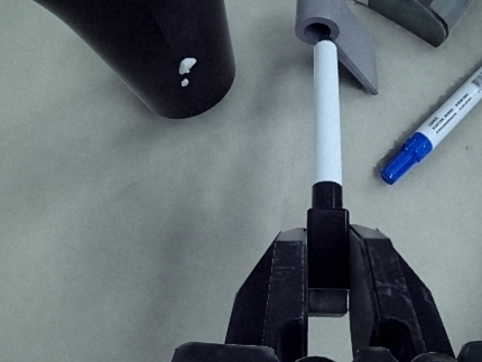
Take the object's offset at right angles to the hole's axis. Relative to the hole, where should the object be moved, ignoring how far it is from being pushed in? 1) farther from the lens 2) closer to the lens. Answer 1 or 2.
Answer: 1
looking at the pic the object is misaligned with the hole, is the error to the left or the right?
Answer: to the right
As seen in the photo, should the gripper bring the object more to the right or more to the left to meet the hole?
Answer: It should bring it more to the left.
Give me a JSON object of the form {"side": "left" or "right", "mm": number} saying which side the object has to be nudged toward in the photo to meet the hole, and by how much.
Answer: {"side": "left", "mm": 3.4}
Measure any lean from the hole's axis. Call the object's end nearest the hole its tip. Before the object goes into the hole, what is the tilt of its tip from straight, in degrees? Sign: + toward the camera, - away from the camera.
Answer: -11°
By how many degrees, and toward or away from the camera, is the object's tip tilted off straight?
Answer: 11 degrees, away from the camera.
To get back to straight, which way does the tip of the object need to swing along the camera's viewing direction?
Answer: Toward the camera
